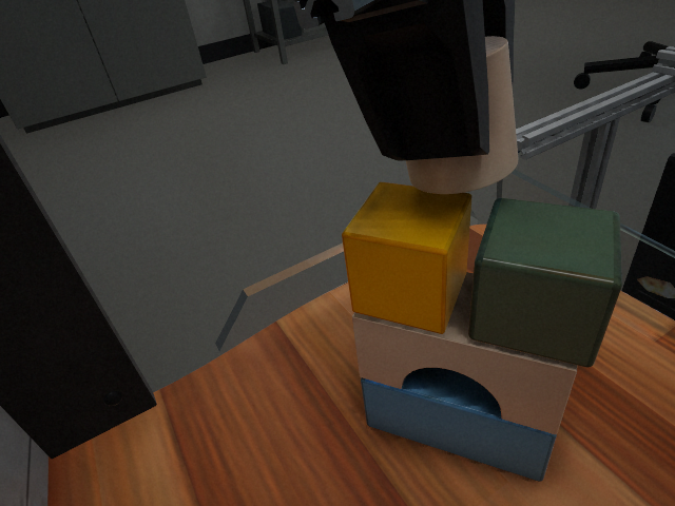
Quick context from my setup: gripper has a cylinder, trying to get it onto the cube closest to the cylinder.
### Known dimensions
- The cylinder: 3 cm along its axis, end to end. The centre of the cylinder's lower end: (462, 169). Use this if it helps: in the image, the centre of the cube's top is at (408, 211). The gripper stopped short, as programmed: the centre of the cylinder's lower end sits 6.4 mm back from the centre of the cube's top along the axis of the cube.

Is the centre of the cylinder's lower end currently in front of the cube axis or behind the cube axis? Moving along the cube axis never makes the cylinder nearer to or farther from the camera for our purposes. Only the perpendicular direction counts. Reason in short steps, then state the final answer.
Bottom at (462, 169), cube at (408, 211)
Gap along the axis ≈ 6.4 mm
Pushed straight on, it lands at (461, 189)
Its miss has a component of 21.5 px away from the viewer
Scale that way ≈ 1.93 px/mm
Offset = 21.5 / 1.93 = 11.1 mm
=> Behind
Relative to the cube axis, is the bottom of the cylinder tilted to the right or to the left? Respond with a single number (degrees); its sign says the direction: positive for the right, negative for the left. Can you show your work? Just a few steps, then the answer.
Bottom at (462, 169)
10 mm back along its center line: (456, 134)
If it were straight, that would be at (464, 134)
The difference has a component of 7.2 px to the left
At about 3.98 px/mm, that's 7.2 / 3.98 = 1.8 mm
Its tail end leans asin(1.8 / 10) = 10° that way, so its bottom points to the right
=> 10
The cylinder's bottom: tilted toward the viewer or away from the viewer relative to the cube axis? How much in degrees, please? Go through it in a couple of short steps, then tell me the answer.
If it were straight, the cylinder would be seen about 62° from end-on
It's seen about 65° from end-on
Its tail end leans 65 - 62 = 3° away from the viewer, so its bottom points toward the viewer
=> Toward, 3°
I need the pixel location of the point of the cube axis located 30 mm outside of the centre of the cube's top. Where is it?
(405, 101)
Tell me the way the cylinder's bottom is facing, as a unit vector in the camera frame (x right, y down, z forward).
[0.28, 0.81, 0.51]
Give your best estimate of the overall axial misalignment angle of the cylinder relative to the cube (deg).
11°
